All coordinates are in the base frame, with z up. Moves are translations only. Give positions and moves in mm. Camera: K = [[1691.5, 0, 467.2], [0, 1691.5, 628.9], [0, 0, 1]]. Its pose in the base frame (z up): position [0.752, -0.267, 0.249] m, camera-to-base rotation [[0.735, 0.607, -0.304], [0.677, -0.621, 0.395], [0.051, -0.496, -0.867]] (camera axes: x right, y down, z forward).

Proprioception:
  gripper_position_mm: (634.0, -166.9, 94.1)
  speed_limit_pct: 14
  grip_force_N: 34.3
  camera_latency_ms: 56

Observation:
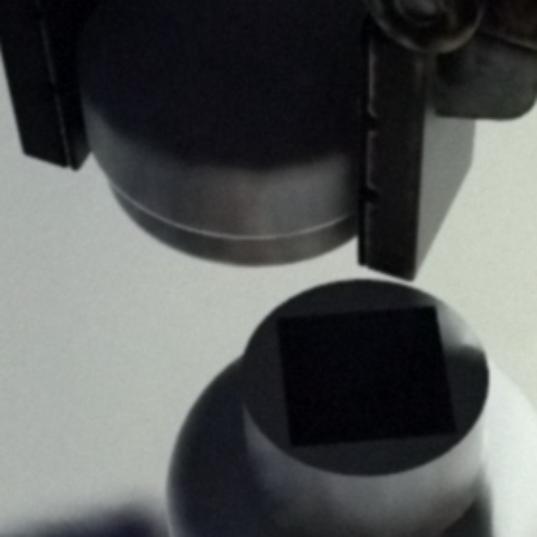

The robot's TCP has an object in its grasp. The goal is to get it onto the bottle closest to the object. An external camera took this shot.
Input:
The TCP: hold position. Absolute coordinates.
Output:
(634.0, -166.9, 94.1)

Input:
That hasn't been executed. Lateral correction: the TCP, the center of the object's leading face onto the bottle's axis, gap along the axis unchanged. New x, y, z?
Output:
(657.0, -170.7, 94.1)
